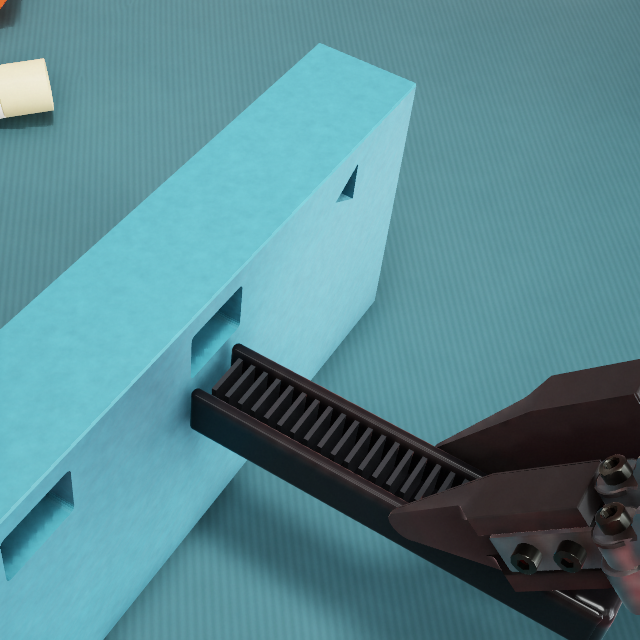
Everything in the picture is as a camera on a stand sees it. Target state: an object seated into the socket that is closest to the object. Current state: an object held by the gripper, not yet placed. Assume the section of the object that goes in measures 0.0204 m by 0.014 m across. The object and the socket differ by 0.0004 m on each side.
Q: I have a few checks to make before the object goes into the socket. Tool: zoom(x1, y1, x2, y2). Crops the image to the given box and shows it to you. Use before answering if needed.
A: zoom(130, 230, 470, 570)
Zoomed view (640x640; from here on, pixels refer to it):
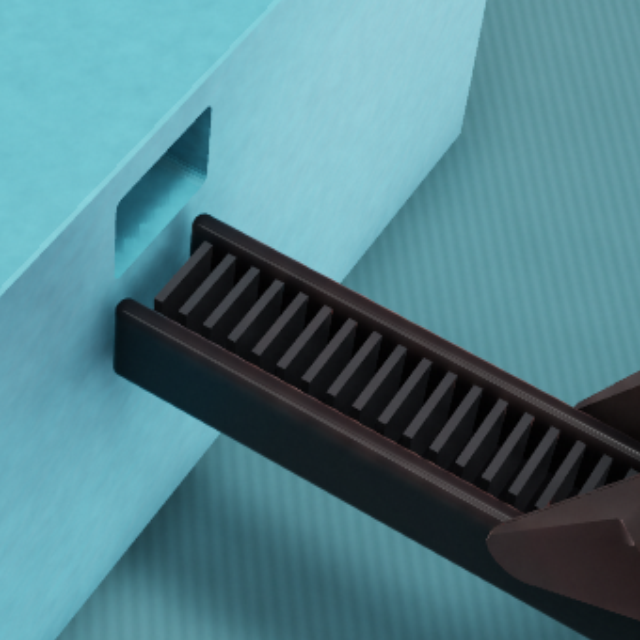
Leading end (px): (155, 289)
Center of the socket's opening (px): (163, 192)
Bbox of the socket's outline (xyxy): [113, 101, 212, 283]
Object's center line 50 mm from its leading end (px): (495, 474)
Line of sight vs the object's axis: 71°
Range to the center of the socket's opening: 27.2 cm
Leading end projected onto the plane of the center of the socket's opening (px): (144, 283)

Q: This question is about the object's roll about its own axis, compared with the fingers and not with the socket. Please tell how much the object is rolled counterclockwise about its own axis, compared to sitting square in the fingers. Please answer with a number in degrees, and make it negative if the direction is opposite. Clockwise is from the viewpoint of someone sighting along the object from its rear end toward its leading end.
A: 1

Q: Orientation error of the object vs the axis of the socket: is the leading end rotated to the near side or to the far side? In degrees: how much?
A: 0°

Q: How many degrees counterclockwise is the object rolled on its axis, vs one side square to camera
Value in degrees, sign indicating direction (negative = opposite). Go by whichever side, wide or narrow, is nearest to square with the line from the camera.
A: -35

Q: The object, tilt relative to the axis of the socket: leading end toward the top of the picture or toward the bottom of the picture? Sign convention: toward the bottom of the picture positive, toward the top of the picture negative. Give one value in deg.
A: -1

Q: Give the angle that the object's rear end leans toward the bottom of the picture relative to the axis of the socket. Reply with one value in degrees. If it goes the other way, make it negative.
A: 1

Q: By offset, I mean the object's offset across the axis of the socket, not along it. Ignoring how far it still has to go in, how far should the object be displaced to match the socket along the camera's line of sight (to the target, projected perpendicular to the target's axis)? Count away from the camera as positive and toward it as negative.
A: -10 mm

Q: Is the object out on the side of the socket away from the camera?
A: Yes
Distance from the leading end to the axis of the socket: 15 mm
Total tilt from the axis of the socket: 1°
